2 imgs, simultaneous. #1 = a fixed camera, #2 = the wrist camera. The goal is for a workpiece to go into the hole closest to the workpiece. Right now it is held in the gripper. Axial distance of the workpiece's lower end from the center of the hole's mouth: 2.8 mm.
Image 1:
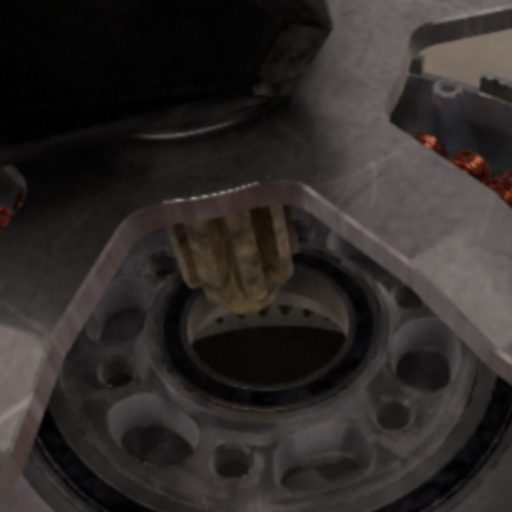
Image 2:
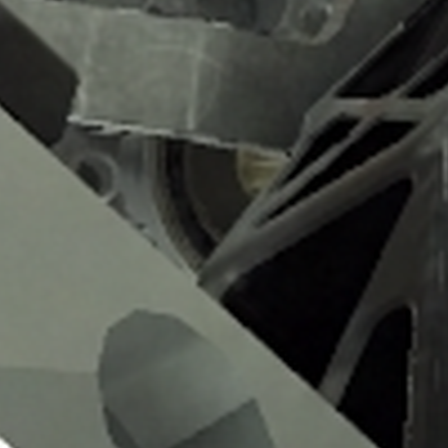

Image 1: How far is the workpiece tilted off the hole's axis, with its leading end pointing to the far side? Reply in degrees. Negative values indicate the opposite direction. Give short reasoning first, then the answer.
Leading end at [247, 287]
20 mm back along its center line: [208, 129]
If it were straight, that would be at [233, 109]
The difference has a component of 16.4 px to the near side
At about 7.38 px/mm, that's 16.4 / 7.38 = 2.2 mm
Its back end leans asin(2.2 / 20) = 6° that way, so its leading end points to the far side
Answer: 6

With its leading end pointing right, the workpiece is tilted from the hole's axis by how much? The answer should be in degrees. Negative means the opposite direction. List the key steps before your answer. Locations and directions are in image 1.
Leading end at [247, 287]
20 mm back along its center line: [208, 129]
If it were straight, that would be at [233, 109]
The difference has a component of 26.4 px left
At about 12.91 px/mm, that's 26.4 / 12.91 = 2.0 mm
Its back end leans asin(2.0 / 20) = 6° that way, so its leading end points right
Answer: 6

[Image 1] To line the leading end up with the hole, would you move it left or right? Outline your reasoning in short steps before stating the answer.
Leading end at [247, 287], hole at [267, 320]
Gap along the axis ≈ 2.8 mm
Pushed straight in, it lands at [248, 307]
Its miss has a component of 18.1 px left
Scale that way ≈ 10.65 px/mm
Offset = 18.1 / 10.65 = 1.7 mm
Answer: Right

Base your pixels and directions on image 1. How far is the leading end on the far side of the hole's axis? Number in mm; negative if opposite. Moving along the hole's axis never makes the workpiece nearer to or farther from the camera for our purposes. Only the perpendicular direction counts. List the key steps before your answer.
Image 1: leading end at [247, 287], hole at [267, 320]
Image 2: leading end at [268, 163], hole at [275, 170]
Let g be the gap along the axis, d the offset away from image 1's camera, and s the offset to the right in image 1
s ≈ -1.7 mm
In image 1 it looks 3.2 mm out along the axis: 0.67 g + 0.74 d + 0.01 s = 3.2
In image 2 it looks -0.3 mm out along the axis: 0.58 g - 0.4 d + 0.71 s = -0.3
Solving: g = 2.8 mm, d = 1.8 mm
Answer: 1.8

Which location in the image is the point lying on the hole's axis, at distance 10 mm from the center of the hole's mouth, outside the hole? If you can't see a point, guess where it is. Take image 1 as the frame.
[263, 242]

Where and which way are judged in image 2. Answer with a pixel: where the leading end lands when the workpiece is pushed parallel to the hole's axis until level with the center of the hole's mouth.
[249, 170]
